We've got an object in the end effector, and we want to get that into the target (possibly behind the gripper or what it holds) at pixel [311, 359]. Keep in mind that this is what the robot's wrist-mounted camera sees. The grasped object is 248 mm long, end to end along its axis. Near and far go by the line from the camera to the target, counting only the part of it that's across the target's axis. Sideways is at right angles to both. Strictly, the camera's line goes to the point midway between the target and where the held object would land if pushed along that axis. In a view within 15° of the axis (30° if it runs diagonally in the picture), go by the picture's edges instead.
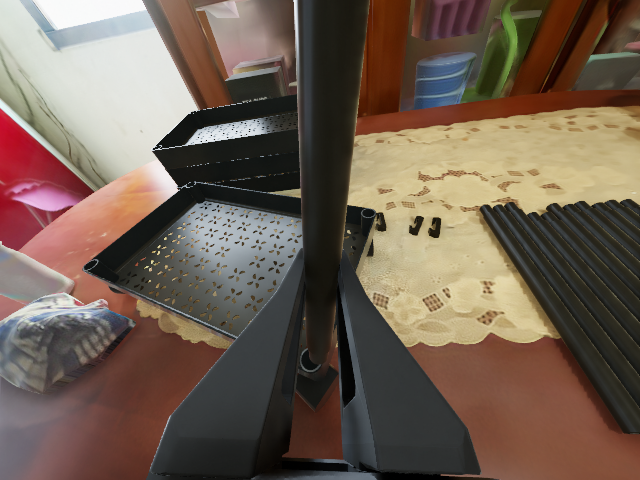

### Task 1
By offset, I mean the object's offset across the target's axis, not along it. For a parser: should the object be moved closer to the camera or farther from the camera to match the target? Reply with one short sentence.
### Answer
It should be moved farther from the camera.
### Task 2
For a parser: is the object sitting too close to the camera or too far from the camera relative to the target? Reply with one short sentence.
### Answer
It is too close to the camera.
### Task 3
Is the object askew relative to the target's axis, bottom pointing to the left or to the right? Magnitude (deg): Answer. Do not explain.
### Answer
12° left
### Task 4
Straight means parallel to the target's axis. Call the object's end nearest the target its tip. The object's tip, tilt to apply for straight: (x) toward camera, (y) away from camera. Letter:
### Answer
y
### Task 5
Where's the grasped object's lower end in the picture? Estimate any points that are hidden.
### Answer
x=318, y=354
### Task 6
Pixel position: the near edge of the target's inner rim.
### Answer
x=315, y=368
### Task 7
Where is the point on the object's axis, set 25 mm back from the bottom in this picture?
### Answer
x=319, y=336
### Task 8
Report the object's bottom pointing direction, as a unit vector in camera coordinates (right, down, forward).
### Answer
[-0.02, 0.78, 0.63]
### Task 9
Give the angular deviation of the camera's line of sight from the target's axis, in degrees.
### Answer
17
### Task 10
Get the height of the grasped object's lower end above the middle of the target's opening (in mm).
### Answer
13.8
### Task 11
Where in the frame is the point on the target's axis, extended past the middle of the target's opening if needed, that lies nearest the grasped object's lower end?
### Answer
x=307, y=353
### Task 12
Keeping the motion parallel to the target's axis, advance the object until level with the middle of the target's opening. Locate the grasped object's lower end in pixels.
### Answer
x=321, y=360
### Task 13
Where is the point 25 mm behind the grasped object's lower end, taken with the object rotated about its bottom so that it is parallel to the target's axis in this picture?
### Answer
x=313, y=342
